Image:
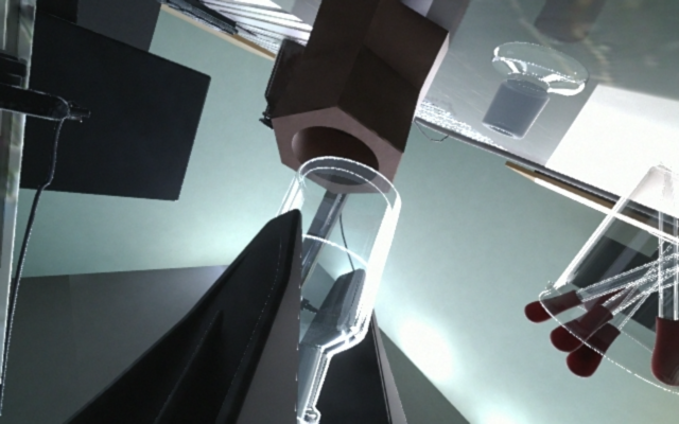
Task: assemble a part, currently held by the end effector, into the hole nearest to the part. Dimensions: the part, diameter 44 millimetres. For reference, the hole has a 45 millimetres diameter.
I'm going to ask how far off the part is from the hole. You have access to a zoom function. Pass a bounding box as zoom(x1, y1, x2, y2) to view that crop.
zoom(170, 0, 560, 390)
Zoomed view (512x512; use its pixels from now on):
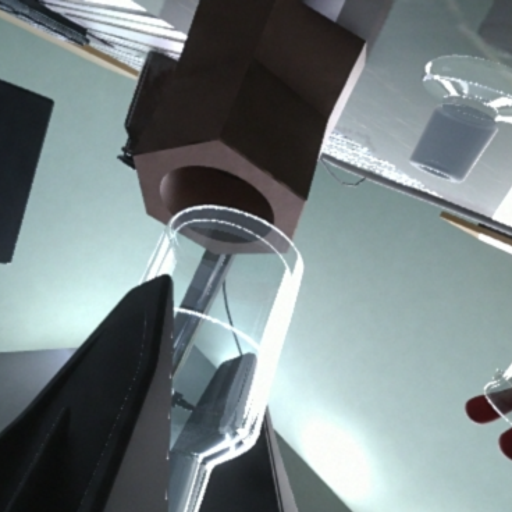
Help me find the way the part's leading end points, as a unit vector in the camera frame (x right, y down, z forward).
[0.31, -0.85, 0.42]
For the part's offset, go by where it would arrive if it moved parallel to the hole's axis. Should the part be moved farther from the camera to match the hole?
Yes
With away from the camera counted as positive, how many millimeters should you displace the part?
19.2 mm
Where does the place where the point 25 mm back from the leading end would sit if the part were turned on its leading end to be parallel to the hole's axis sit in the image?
(210, 319)
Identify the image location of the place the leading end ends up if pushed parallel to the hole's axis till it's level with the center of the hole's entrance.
(255, 189)
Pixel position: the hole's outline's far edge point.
(207, 237)
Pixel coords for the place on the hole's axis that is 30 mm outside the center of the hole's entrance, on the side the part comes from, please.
(190, 276)
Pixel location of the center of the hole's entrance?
(216, 208)
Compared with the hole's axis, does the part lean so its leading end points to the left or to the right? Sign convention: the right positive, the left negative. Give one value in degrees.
1.2
